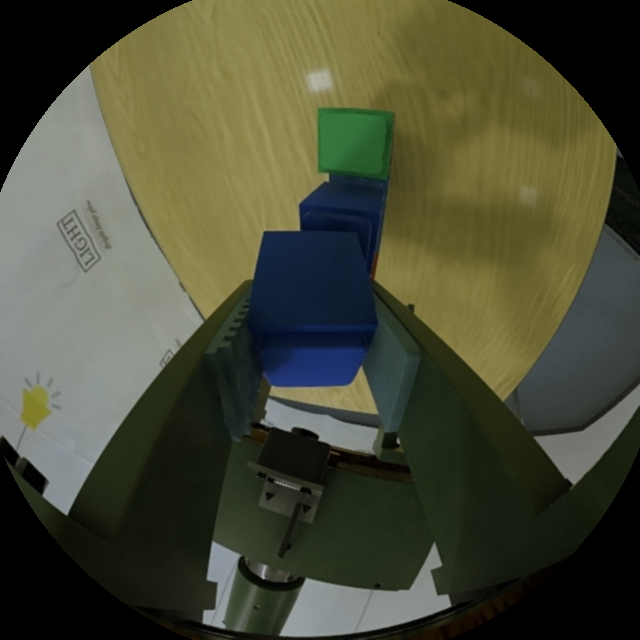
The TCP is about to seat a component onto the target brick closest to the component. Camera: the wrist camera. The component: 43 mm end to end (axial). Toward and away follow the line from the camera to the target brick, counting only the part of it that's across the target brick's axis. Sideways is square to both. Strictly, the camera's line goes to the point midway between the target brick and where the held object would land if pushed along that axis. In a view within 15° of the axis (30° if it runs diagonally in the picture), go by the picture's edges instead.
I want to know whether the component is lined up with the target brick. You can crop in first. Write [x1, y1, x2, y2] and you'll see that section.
[160, 170, 420, 430]
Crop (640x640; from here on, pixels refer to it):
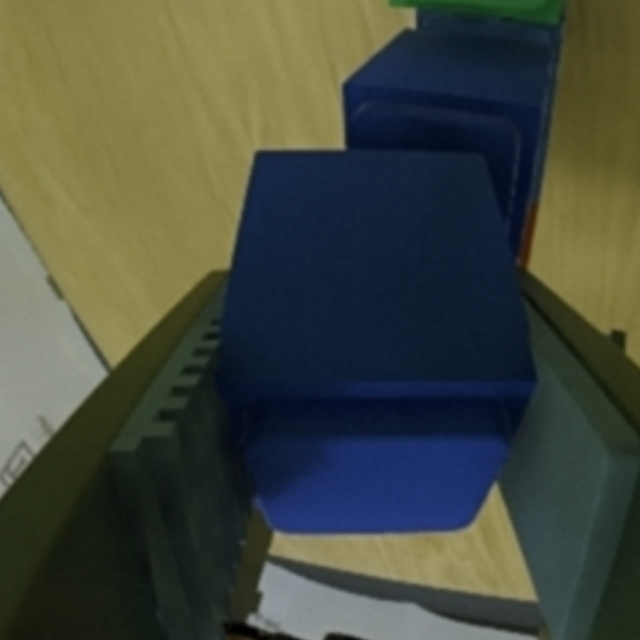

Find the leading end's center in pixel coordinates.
(366, 234)

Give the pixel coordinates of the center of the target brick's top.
(428, 193)

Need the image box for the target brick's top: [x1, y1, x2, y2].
[345, 108, 521, 273]

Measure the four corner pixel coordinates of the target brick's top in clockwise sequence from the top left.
(345, 108), (521, 131), (501, 273), (352, 246)

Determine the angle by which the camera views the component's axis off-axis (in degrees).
41°

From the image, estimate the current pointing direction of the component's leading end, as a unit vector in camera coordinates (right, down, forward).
[-0.05, -0.82, 0.58]

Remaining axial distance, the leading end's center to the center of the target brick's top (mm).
9.5 mm

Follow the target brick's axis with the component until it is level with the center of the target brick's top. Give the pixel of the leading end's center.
(384, 203)

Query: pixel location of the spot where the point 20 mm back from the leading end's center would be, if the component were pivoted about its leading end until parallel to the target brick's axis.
(319, 317)

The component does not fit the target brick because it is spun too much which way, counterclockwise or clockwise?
clockwise

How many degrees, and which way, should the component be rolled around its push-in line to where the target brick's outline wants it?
4° counterclockwise.

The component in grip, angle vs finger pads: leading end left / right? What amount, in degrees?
0°

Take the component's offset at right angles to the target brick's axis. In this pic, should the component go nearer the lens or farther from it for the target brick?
Nearer

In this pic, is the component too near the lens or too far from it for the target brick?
Too far

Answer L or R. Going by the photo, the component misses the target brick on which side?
L

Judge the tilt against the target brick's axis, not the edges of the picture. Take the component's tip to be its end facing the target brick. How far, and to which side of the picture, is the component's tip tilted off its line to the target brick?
20° to the left

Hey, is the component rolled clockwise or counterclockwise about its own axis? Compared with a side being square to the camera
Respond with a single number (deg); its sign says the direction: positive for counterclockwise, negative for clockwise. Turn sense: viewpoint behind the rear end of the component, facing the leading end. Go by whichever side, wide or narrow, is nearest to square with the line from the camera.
-3

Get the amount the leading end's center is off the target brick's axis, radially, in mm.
8.1 mm
